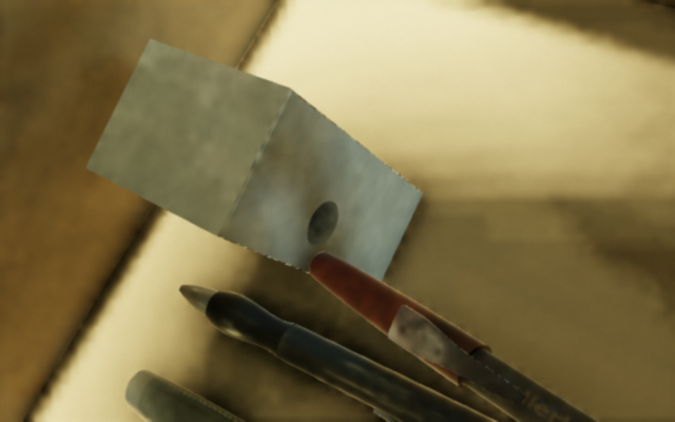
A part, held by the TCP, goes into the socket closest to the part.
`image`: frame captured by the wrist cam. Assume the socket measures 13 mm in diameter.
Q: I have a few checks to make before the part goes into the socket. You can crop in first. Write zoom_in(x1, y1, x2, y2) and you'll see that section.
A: zoom_in(270, 170, 450, 350)
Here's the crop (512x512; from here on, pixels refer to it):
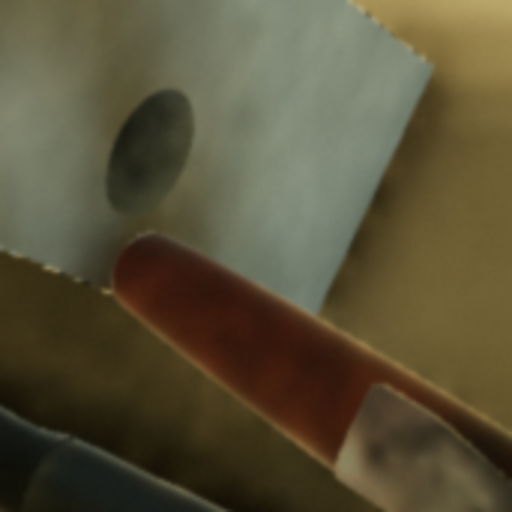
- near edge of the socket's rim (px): (117, 136)
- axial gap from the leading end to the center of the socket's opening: 4 mm
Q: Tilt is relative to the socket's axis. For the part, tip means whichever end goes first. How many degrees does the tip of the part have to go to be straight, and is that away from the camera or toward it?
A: 13°, toward the camera
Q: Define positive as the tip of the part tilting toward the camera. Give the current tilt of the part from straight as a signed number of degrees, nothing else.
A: -13
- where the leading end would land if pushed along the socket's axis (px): (109, 251)
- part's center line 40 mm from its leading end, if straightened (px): (507, 449)
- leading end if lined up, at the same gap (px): (183, 168)
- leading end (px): (141, 267)
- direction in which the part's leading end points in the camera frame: [-0.62, -0.35, 0.70]
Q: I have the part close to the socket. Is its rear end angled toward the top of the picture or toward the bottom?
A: Bottom
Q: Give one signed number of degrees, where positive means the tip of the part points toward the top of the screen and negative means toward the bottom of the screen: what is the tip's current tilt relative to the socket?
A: 5
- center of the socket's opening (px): (150, 153)
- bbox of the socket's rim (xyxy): [105, 89, 194, 218]
